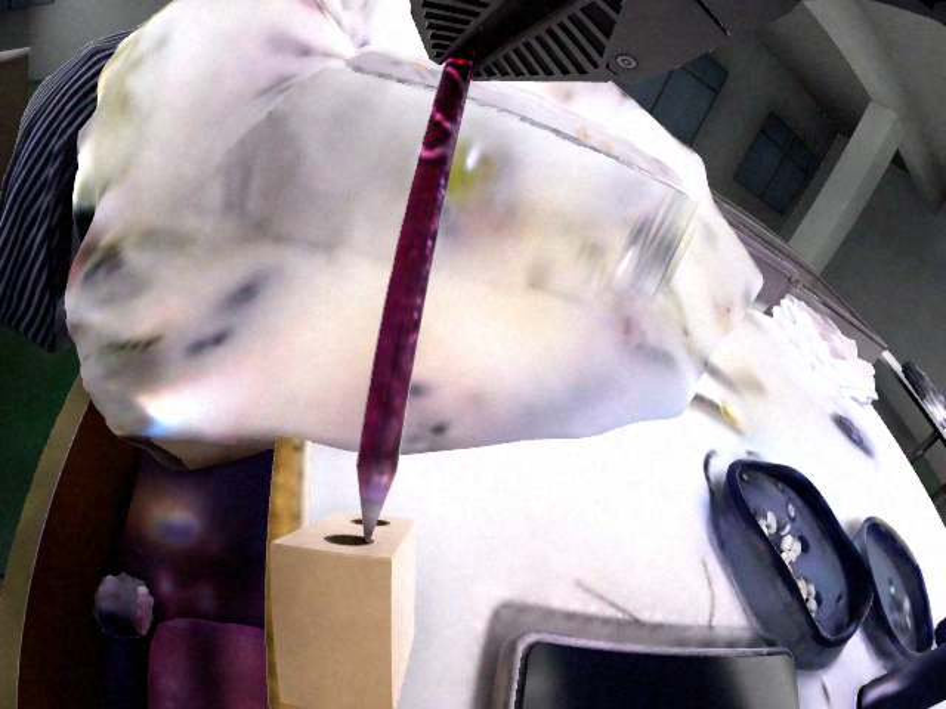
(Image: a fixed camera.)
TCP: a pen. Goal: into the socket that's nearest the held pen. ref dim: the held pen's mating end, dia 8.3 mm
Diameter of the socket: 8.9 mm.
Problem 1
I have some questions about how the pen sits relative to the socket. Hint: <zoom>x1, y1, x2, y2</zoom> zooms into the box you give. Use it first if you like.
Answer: <zoom>260, 400, 430, 570</zoom>
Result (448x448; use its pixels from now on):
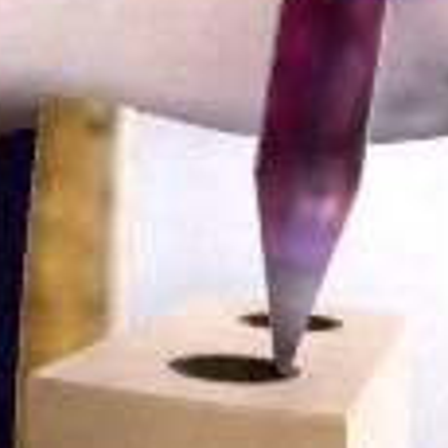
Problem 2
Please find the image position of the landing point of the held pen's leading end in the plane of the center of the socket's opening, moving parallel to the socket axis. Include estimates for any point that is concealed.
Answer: (282, 383)
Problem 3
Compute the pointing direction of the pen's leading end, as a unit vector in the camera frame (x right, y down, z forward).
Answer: [-0.13, 0.97, -0.22]
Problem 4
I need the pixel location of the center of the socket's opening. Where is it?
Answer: (234, 368)
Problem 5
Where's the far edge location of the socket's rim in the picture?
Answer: (235, 356)
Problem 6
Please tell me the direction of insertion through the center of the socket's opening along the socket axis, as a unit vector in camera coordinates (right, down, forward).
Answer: [-0.04, 0.98, -0.22]
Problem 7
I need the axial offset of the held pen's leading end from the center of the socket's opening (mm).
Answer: 1
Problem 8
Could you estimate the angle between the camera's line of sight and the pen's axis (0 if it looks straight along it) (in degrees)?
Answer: 76
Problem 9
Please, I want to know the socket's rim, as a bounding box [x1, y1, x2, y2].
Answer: [178, 356, 290, 381]
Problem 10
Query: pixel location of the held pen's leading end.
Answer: (282, 370)
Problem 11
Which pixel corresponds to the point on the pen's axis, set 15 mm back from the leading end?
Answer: (307, 177)
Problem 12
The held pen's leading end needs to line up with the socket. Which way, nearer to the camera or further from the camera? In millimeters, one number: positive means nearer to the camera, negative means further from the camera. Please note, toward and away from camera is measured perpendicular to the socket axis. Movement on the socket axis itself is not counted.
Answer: -4
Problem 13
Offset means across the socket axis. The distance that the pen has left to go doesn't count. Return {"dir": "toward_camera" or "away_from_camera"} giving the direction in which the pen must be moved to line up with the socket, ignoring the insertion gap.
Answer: {"dir": "away_from_camera"}
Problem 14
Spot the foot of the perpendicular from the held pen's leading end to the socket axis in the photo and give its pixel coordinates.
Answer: (234, 356)
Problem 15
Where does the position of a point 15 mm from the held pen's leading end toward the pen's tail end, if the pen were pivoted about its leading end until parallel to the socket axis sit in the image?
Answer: (288, 175)
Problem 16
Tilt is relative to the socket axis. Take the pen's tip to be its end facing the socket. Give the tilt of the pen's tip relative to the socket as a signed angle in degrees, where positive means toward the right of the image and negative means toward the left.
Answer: -6°
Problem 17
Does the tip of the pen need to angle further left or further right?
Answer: Further right
